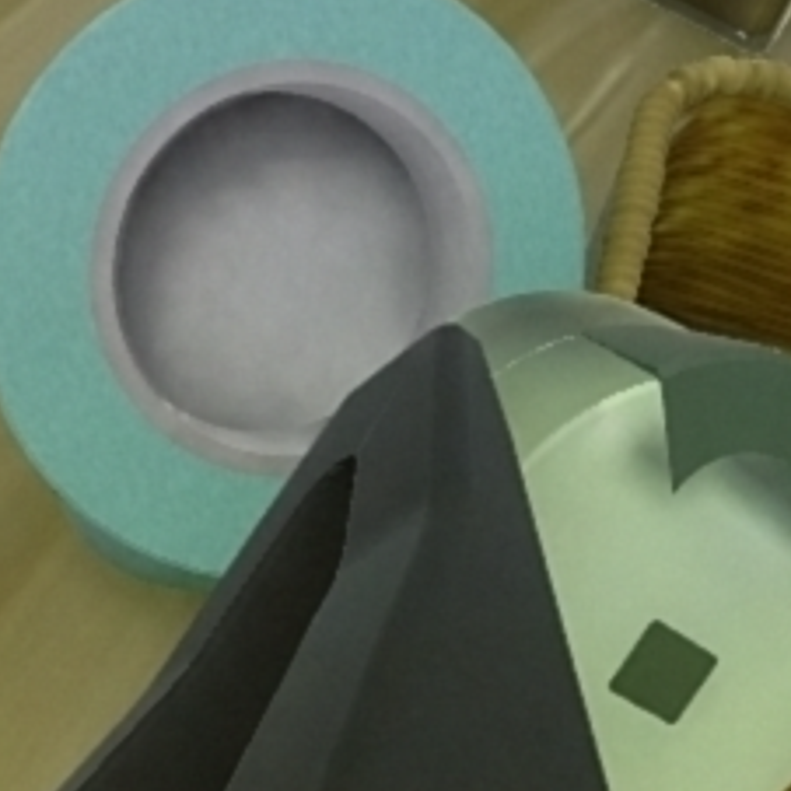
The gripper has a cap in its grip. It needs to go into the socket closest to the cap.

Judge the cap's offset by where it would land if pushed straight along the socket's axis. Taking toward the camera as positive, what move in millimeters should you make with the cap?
19.3 mm
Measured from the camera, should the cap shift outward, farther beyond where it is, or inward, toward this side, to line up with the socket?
Inward
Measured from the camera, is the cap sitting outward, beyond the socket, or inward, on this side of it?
Outward
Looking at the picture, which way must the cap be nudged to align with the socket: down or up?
Up
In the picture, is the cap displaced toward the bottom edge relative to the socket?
Yes
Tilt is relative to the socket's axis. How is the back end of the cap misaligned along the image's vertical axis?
Tilted down
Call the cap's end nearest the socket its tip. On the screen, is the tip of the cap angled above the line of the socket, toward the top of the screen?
Yes
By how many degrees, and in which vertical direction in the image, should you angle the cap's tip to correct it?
3° down
